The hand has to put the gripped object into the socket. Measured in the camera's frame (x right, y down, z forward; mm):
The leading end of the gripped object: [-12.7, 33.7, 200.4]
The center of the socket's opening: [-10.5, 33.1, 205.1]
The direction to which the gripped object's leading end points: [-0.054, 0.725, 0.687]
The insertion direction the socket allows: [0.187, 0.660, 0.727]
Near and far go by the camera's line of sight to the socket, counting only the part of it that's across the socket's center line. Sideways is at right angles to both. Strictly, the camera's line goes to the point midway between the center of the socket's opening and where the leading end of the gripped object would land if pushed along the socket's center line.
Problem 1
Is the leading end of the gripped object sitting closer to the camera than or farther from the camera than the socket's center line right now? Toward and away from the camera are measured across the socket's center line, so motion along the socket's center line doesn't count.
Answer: Closer
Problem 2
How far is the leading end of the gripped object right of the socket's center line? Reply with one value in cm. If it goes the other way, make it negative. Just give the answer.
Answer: -0.28
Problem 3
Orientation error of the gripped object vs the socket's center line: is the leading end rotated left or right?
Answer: Left
